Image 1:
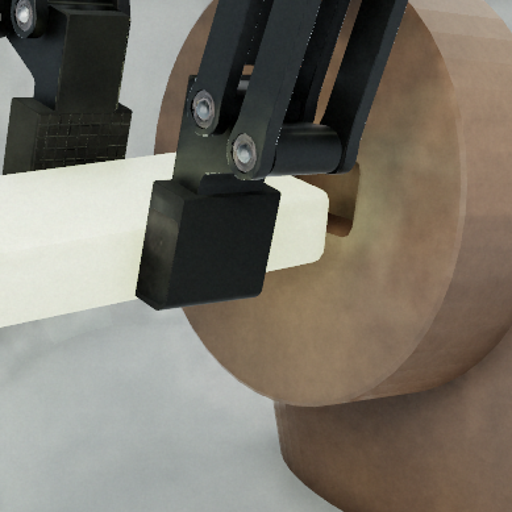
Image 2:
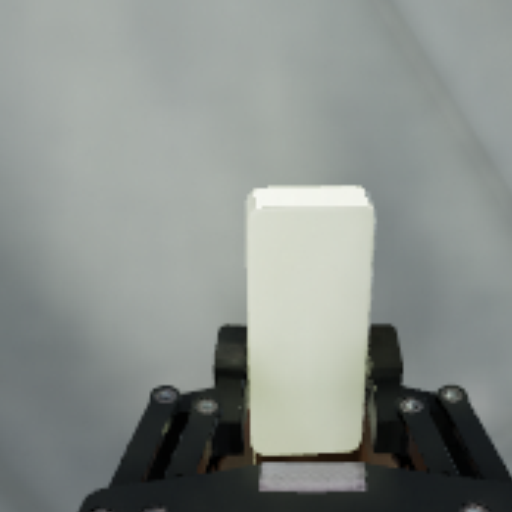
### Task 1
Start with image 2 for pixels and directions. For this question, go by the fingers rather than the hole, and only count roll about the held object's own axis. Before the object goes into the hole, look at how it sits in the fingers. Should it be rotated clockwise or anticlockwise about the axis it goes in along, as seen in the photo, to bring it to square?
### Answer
It should be rotated clockwise.
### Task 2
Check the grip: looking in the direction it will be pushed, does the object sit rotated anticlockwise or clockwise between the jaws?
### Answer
It sits rotated anticlockwise between the jaws.
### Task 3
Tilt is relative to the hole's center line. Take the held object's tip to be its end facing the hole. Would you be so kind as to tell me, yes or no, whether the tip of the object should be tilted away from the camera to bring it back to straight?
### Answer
Yes
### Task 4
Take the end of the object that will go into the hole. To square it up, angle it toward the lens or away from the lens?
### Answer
Away from the lens
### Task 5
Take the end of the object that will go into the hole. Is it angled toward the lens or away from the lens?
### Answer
Toward the lens
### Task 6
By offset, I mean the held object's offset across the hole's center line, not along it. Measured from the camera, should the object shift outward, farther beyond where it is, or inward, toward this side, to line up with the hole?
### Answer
Inward
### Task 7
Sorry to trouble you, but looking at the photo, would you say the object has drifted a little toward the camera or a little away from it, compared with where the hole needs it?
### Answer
away
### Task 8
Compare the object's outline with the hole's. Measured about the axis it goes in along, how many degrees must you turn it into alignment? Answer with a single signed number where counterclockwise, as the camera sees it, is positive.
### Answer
+5 degrees
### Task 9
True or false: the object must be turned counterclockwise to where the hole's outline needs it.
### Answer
True
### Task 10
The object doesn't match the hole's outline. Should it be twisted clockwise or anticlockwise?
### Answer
anticlockwise
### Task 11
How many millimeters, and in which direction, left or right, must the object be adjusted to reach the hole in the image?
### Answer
2 mm, right
